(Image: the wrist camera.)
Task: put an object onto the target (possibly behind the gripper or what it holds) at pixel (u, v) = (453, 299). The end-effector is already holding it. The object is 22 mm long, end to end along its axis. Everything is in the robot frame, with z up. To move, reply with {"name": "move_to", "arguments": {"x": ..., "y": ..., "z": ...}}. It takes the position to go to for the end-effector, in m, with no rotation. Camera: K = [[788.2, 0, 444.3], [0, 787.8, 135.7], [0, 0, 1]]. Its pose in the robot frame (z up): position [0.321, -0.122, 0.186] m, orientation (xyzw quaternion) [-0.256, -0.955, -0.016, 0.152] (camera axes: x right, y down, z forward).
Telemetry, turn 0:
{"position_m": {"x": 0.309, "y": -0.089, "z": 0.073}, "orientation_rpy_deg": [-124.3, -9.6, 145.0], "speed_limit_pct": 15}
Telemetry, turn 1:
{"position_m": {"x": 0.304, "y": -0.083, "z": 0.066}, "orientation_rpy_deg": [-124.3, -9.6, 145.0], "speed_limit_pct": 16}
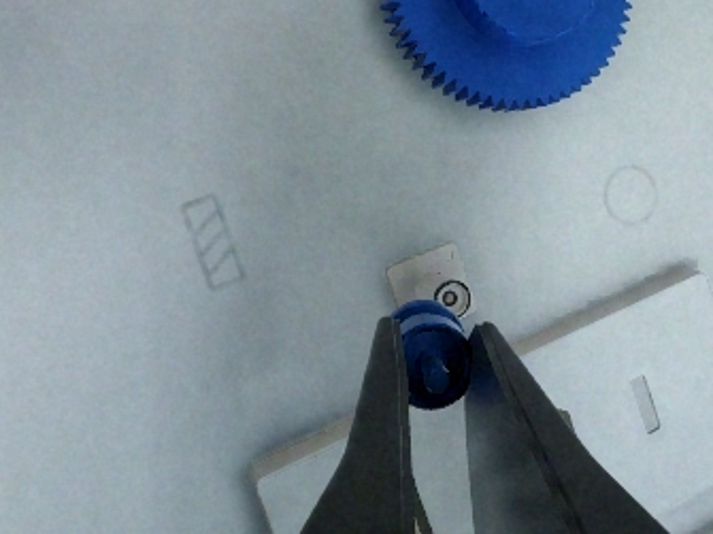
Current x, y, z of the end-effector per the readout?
{"x": 0.304, "y": -0.083, "z": 0.066}

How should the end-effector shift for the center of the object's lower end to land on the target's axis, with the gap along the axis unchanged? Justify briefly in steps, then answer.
Now at {"x": 0.304, "y": -0.083, "z": 0.066}
Move by {"x": -0.014, "y": 0.006, "z": 0.000}
x: 0.304 - 0.014 = 0.290
y: -0.083 + 0.006 = -0.077
z: 0.066 + 0.000 = 0.066
=> {"name": "move_to", "arguments": {"x": 0.290, "y": -0.077, "z": 0.066}}

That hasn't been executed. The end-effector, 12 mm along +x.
{"name": "move_to", "arguments": {"x": 0.316, "y": -0.083, "z": 0.066}}

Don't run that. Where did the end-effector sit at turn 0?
{"x": 0.309, "y": -0.089, "z": 0.073}
